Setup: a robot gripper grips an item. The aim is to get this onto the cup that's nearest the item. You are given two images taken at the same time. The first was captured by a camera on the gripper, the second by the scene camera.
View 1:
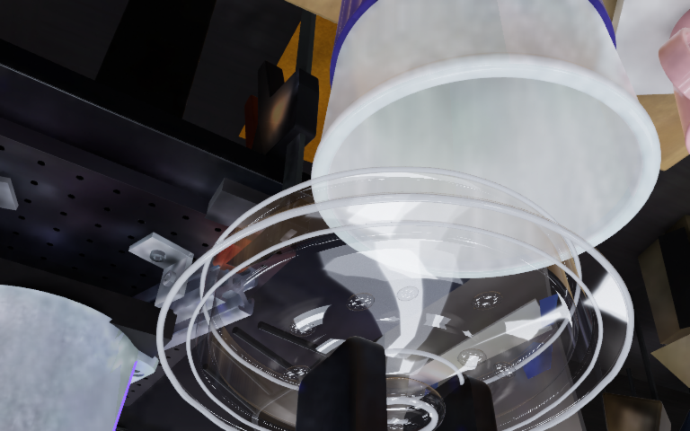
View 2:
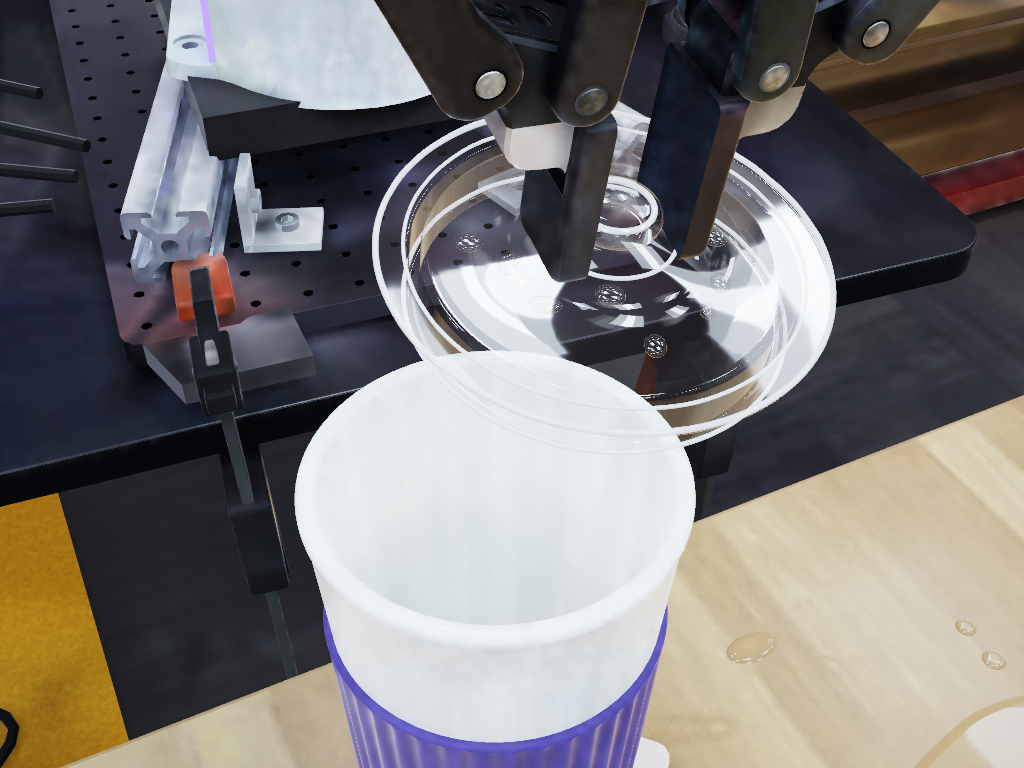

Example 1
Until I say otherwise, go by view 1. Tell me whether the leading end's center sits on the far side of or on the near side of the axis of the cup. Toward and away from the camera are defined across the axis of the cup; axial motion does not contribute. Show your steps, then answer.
View 1: leading end at [388, 306], cup at [478, 194]
View 2: leading end at [595, 301], cup at [495, 476]
Let g be the gap along the axis, d the offset away from view 1's camera, and s the offset to the right in view 1
s ≈ -22.6 mm
In view 1 it looks 22.6 mm out along the axis: 0.79 g + 0.61 d + 0.05 s = 22.6
In view 2 it looks 21.2 mm across the axis (right is positive): -0.87 d - 0.5 s = 21.2
Solving: g = 38.8 mm, d = -11.4 mm
Answer: near side

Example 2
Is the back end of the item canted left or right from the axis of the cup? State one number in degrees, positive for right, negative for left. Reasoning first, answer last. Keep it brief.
Leading end at [388, 306]
20 mm back along its center line: [393, 387]
If it were straight, that would be at [387, 394]
The difference has a component of 7.2 px right
At about 4.99 px/mm, that's 7.2 / 4.99 = 1.4 mm
Its back end leans asin(1.4 / 20) = 4° that way, so its leading end points left
Answer: 4

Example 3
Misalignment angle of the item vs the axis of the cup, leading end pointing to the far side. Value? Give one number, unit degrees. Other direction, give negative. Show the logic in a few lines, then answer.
If it were straight, the item would be seen about 62° from end-on
It's seen about 53° from end-on
Its back end leans 62 - 53 = 9° to the near side, so its leading end points to the far side
Answer: 9
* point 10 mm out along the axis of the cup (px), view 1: [481, 225]
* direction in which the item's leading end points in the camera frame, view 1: [0.00, -0.71, 0.71]
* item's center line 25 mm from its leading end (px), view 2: [614, 212]
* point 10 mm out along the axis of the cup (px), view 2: [495, 444]
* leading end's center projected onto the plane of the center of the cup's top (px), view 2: [586, 433]
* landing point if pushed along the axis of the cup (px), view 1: [390, 171]

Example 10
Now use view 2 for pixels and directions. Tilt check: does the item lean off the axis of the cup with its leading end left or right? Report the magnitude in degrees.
left, 6 degrees
